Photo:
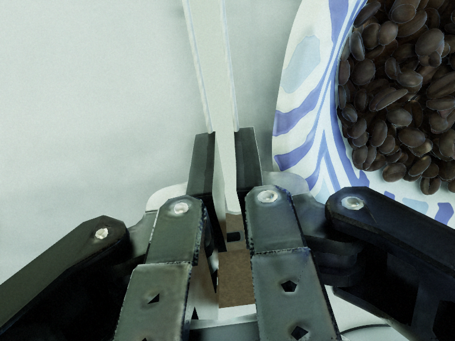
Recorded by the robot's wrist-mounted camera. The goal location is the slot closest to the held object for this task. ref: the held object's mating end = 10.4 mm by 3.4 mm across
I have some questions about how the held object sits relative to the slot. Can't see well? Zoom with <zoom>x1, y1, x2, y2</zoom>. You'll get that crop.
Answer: <zoom>190, 160, 320, 290</zoom>
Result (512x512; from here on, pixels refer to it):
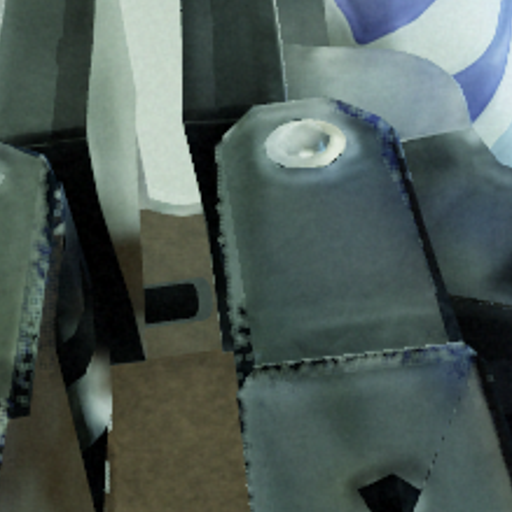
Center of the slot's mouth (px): (138, 307)
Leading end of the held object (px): (184, 210)
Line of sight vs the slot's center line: 47 deg
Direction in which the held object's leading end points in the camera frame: [0.13, 0.82, 0.55]
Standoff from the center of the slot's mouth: 8 mm
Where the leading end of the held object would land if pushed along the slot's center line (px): (194, 268)
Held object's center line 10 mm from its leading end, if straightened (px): (169, 129)
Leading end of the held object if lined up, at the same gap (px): (125, 249)
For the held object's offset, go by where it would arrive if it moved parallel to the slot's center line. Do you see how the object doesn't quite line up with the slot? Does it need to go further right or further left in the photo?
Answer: It needs to go further left.
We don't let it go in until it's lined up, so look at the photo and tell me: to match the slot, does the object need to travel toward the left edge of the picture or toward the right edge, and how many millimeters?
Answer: Toward the left edge, 6 mm
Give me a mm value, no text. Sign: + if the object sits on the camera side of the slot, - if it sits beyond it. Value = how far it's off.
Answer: -4
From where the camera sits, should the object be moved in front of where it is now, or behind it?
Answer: in front
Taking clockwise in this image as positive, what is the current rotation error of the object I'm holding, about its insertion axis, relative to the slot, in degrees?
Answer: +11°
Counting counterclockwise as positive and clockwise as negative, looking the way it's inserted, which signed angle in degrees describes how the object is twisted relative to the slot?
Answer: -11°
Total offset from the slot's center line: 7 mm
